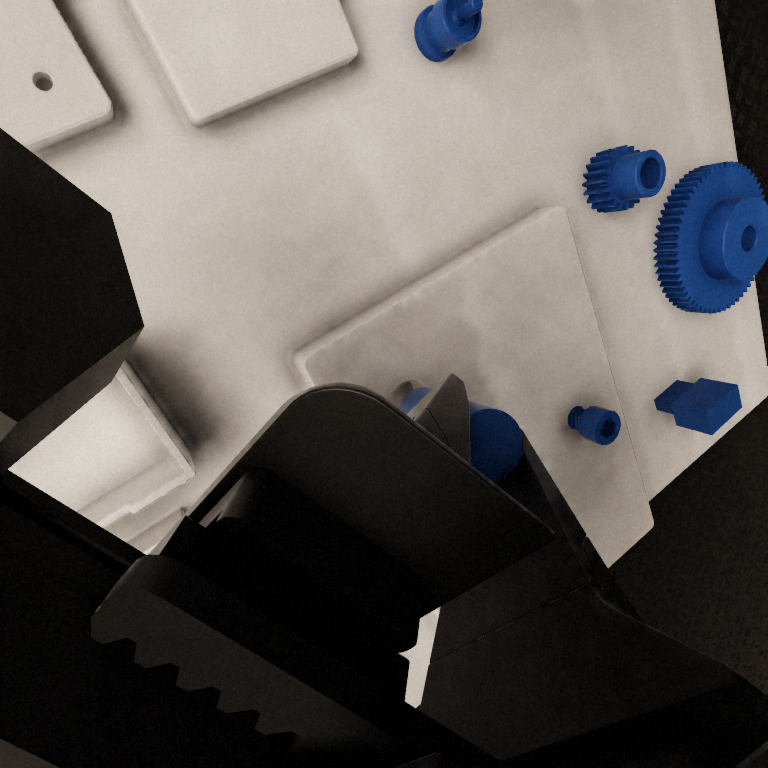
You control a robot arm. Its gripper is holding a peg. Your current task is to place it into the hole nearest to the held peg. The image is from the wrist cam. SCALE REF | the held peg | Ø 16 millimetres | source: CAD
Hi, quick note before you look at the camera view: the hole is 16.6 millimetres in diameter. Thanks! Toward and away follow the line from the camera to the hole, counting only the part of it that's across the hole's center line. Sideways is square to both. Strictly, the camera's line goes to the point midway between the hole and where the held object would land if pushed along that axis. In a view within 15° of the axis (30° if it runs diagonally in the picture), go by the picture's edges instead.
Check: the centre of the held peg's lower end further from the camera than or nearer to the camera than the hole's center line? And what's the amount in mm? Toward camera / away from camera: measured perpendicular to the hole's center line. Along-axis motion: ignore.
0 mm
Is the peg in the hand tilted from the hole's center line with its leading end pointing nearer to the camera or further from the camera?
Further
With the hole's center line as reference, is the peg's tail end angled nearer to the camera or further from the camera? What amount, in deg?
Nearer, 15.3°
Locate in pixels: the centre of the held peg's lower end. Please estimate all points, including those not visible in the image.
(423, 413)
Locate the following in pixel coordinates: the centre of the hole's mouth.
(411, 406)
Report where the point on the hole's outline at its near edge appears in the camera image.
(390, 396)
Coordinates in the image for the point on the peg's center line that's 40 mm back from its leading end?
(473, 438)
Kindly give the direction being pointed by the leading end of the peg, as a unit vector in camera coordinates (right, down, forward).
[-0.21, -0.09, 0.97]
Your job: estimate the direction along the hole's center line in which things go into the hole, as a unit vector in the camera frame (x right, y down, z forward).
[-0.43, -0.19, 0.88]
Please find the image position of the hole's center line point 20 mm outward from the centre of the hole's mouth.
(445, 422)
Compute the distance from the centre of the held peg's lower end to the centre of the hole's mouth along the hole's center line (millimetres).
7 mm
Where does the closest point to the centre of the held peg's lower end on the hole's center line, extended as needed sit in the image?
(423, 412)
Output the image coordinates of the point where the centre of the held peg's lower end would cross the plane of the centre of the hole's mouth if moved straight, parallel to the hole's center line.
(411, 407)
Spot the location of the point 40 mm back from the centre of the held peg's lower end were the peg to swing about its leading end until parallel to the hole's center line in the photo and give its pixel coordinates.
(508, 453)
